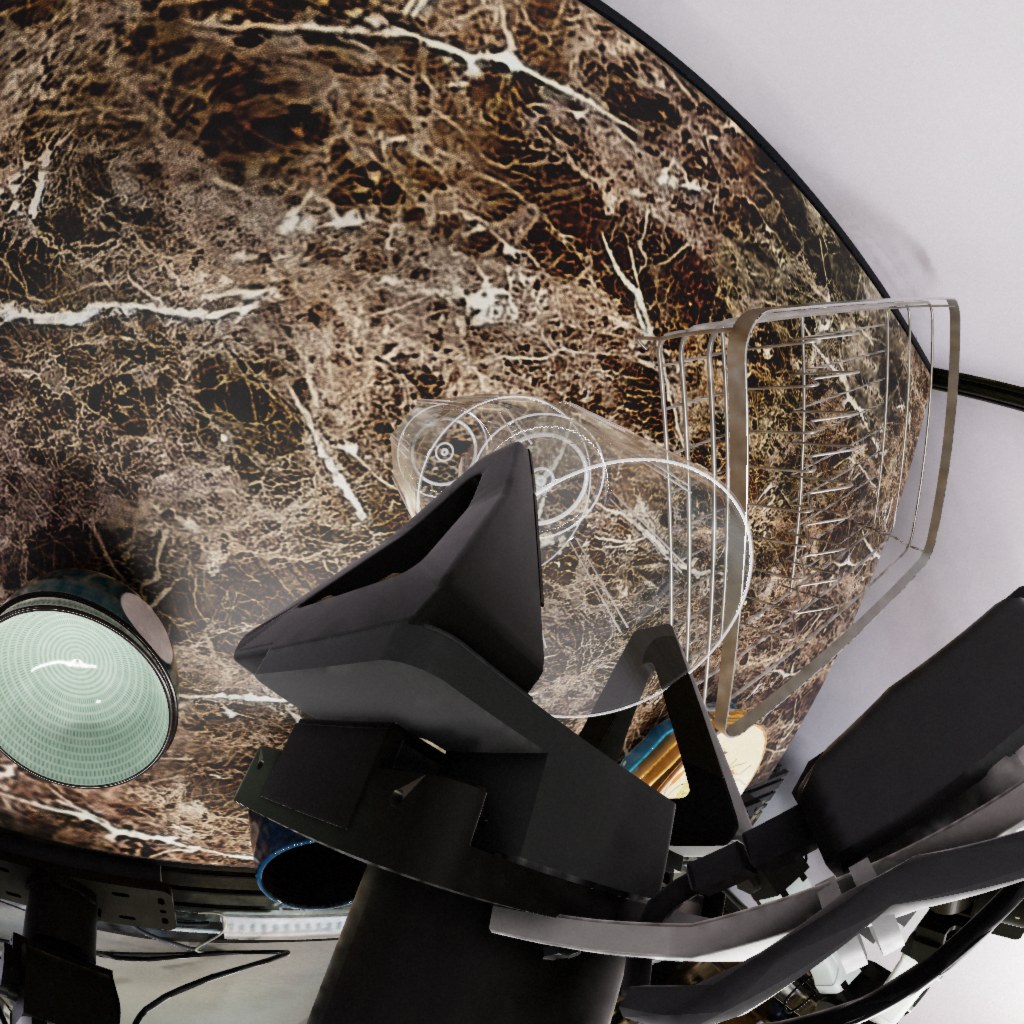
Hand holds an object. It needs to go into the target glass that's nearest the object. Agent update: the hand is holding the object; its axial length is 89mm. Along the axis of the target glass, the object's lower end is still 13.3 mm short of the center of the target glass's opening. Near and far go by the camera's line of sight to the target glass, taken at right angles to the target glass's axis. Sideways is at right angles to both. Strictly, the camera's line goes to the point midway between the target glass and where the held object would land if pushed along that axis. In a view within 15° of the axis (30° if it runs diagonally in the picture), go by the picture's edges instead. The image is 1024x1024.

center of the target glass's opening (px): [510, 492]
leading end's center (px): [539, 478]
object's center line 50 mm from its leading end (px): [575, 537]
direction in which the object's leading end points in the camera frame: [-0.18, -0.43, 0.88]
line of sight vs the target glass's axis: 31°
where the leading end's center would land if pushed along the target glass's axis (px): [524, 471]
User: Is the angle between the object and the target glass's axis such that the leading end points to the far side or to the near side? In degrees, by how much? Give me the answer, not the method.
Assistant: far side, 10°
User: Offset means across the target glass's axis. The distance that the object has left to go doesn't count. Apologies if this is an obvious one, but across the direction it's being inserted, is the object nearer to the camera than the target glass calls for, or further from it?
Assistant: further
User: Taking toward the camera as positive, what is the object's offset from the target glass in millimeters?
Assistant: -0.8 mm
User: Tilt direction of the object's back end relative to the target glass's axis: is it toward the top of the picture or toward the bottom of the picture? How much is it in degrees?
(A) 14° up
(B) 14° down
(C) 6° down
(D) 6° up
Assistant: B
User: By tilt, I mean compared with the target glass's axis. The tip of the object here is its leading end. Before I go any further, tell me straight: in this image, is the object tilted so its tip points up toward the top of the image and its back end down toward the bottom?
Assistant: Yes
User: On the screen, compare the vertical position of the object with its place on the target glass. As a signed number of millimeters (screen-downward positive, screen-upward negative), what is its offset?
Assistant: -10.9 mm
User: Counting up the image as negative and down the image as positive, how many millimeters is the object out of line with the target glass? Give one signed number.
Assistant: -10.9 mm
